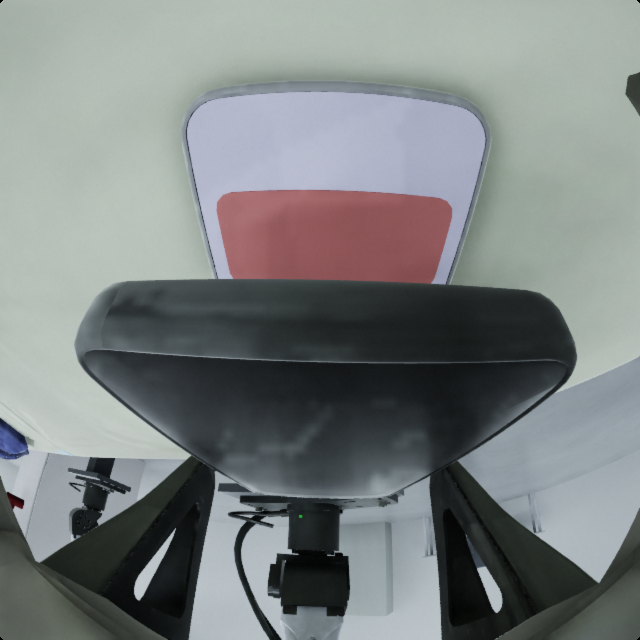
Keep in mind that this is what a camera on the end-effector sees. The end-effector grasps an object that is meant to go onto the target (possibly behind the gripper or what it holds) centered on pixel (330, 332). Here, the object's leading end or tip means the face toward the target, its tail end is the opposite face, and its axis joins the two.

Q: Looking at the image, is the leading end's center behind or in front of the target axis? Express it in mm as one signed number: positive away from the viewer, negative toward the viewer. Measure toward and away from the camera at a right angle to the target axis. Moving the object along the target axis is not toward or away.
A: 15
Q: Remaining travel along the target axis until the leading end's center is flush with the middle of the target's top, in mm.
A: 38 mm
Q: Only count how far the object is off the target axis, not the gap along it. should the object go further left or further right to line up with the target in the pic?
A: further right
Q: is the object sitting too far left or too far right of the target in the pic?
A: too far left
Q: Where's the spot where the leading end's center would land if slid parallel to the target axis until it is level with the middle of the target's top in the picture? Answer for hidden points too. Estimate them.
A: [325, 356]
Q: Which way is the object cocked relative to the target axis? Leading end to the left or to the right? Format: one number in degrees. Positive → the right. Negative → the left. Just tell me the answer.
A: 0
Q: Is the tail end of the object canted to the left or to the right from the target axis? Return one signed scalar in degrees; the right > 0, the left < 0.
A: 0
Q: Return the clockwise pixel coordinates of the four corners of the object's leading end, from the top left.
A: [77, 277], [577, 288], [388, 479], [256, 475]
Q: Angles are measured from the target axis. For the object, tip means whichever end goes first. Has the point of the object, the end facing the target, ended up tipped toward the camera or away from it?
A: Toward the camera
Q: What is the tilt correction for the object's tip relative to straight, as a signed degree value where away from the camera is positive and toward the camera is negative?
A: +5°
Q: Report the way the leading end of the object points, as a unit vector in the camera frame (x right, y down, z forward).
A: [0.03, -0.79, 0.61]
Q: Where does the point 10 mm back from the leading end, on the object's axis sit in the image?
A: [322, 476]
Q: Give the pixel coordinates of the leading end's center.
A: [323, 447]
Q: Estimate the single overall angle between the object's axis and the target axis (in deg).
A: 5°
